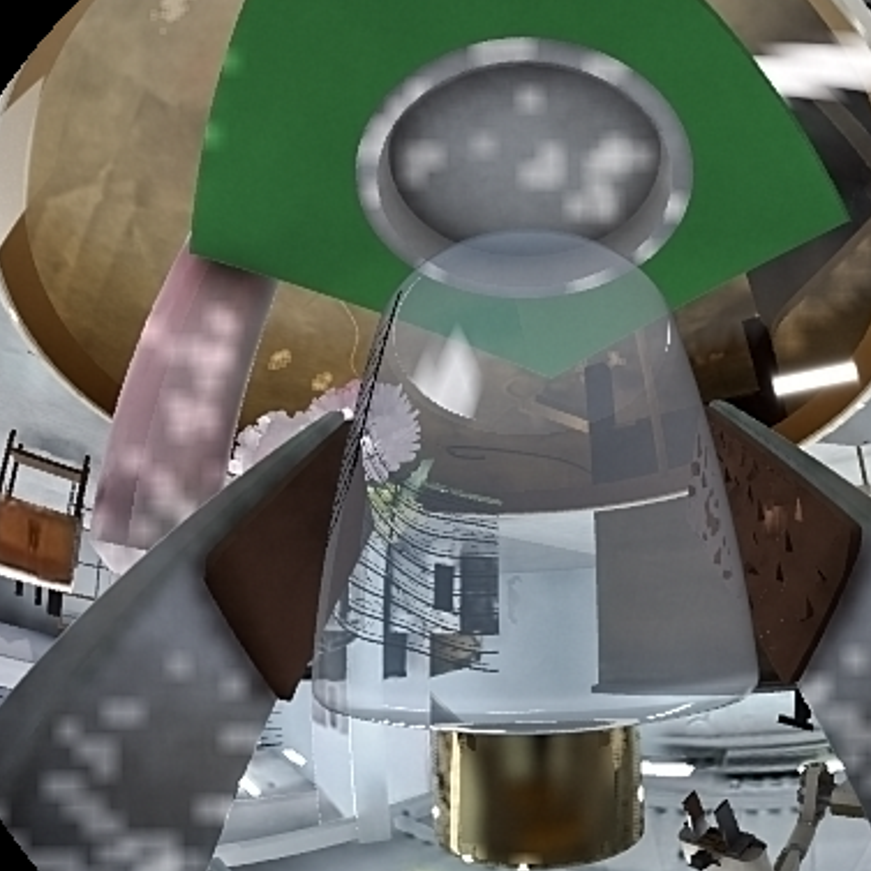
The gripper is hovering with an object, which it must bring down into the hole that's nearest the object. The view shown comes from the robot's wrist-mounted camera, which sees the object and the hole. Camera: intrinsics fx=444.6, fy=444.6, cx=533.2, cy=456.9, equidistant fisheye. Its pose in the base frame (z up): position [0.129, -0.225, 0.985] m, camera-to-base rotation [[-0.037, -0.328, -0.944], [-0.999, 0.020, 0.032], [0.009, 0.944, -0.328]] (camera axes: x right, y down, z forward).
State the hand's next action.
Swing the object's back end 12° farther from the camera, pivoting on its leading end. Move the object 0.7 mm left and 20.6 mm closer to the camera. Then slide it straight in.
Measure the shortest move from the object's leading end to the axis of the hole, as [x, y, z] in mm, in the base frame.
[20.6, -0.4, 0.0]
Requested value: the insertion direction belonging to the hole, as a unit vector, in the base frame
[0.00, 0.00, -1.00]
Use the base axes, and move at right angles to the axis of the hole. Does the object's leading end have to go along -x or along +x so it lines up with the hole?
+x
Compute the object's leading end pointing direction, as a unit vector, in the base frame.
[-0.21, 0.02, -0.98]
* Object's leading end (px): x=527, y=351
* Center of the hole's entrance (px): x=524, y=194
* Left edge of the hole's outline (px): x=380, y=203
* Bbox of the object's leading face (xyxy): [383, 225, 669, 432]
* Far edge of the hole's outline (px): x=524, y=287
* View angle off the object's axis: 45°
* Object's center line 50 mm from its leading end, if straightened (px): x=528, y=581
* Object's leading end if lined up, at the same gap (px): x=523, y=292
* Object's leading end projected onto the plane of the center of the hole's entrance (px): x=526, y=255
